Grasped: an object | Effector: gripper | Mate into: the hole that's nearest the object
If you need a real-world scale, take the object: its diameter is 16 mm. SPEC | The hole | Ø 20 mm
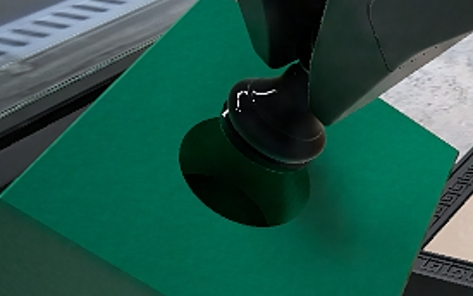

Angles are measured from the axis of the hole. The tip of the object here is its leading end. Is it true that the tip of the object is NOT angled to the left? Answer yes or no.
no
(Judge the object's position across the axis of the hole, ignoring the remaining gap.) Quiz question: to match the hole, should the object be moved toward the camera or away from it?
Toward it
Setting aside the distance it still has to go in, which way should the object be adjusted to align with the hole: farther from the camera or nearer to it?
Nearer
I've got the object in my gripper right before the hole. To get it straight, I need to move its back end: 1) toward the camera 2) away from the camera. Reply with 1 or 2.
1
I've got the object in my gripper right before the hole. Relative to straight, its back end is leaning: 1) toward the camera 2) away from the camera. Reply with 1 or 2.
2
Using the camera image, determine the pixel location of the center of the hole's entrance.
(247, 170)
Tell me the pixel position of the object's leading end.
(262, 138)
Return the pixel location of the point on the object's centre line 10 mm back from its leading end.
(299, 91)
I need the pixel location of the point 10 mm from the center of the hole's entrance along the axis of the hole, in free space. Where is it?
(275, 128)
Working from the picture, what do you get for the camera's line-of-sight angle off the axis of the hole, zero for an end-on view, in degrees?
44.2°
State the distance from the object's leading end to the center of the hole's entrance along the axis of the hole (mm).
1.9 mm
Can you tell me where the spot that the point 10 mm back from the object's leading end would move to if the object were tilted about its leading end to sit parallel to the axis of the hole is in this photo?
(290, 96)
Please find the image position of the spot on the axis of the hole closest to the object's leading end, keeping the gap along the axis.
(252, 162)
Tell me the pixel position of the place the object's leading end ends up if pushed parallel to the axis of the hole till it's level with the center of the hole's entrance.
(257, 146)
